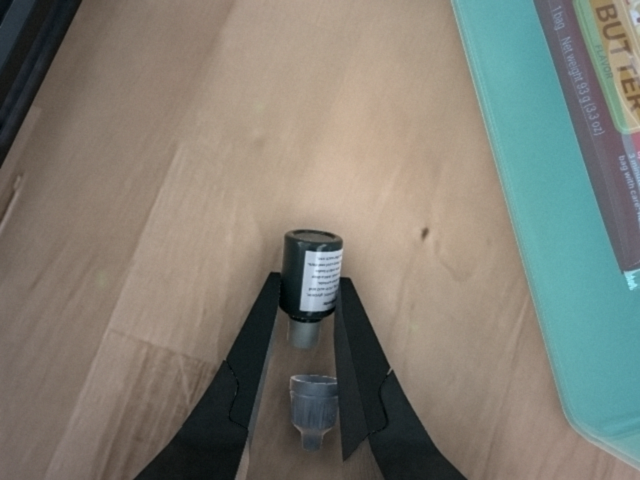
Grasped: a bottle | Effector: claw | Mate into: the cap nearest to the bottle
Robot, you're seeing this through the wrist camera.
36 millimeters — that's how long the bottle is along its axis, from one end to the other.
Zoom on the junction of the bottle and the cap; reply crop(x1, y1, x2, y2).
crop(180, 210, 400, 430)
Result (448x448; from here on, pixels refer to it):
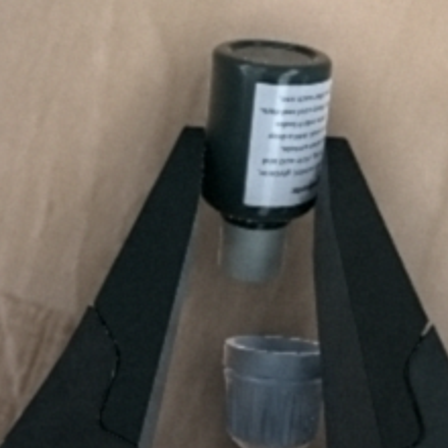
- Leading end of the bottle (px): [250, 265]
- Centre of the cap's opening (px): [278, 344]
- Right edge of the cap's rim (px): [323, 348]
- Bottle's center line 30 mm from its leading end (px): [269, 89]
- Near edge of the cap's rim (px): [278, 352]
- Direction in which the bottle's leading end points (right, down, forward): [-0.10, 0.96, 0.24]
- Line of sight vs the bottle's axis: 63 deg
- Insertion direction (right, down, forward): [-0.08, 0.99, -0.15]
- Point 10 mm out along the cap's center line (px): [283, 281]
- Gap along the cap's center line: 12.1 mm
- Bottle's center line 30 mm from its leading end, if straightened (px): [265, 83]
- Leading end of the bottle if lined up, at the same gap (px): [284, 268]
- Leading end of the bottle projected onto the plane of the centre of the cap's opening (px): [244, 342]

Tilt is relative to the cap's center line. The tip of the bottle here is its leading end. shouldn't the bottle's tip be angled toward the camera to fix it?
yes

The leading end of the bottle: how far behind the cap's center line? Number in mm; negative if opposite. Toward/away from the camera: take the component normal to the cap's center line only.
0.0

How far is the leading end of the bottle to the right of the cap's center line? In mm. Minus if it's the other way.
-5.4

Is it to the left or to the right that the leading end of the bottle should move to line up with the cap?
Right

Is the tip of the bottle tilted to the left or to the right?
The tip is tilted to the left.

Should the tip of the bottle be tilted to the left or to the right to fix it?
The tip should be tilted to the right.
